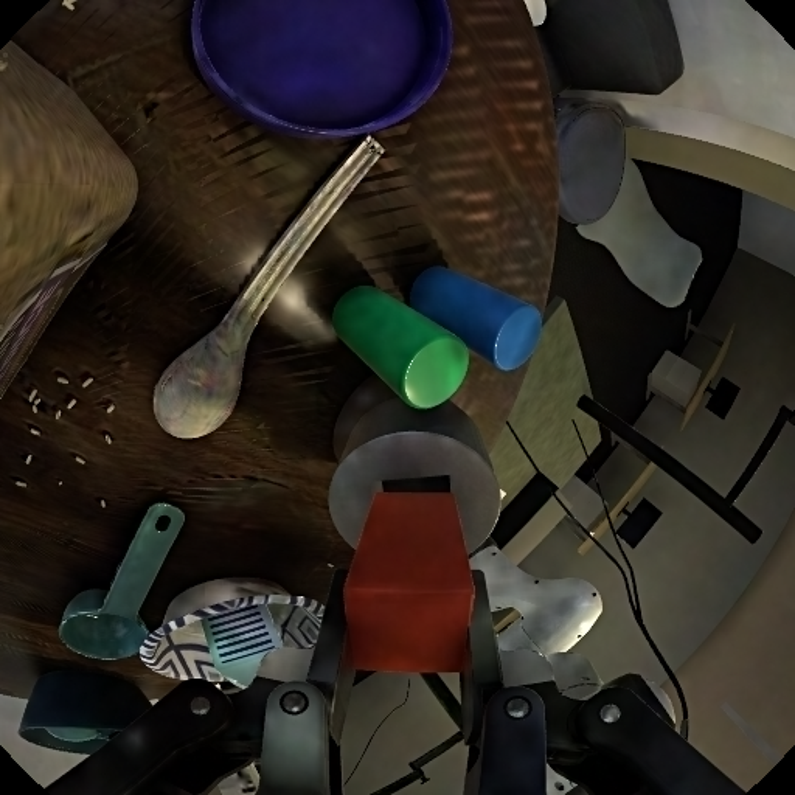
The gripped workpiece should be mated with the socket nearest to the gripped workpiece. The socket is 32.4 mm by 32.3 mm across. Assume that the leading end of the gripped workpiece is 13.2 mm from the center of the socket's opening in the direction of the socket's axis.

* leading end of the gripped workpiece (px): [414, 527]
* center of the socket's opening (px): [414, 510]
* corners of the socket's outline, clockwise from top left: [369, 481], [451, 474], [455, 536], [381, 541]
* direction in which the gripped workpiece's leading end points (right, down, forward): [0.07, -0.13, 0.99]
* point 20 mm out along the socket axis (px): [413, 543]
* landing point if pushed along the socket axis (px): [414, 506]
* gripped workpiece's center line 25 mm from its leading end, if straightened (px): [412, 574]

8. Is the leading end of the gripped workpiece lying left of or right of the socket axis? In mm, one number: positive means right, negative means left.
0.1

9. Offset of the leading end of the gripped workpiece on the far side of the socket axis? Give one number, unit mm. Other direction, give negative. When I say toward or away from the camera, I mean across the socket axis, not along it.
-2.1

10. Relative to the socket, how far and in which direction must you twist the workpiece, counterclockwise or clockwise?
Twist it 6° counterclockwise.

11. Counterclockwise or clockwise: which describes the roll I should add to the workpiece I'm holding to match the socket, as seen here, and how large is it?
Counterclockwise, 6°.

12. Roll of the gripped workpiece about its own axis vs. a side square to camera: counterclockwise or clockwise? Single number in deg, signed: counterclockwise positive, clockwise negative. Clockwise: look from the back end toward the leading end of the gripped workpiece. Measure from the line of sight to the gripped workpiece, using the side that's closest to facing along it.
2

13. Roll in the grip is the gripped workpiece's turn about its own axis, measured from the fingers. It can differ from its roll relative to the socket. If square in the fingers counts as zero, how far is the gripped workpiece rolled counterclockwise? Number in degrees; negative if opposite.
0

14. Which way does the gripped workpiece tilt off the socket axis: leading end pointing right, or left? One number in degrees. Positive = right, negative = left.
0

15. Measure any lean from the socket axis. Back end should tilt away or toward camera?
away
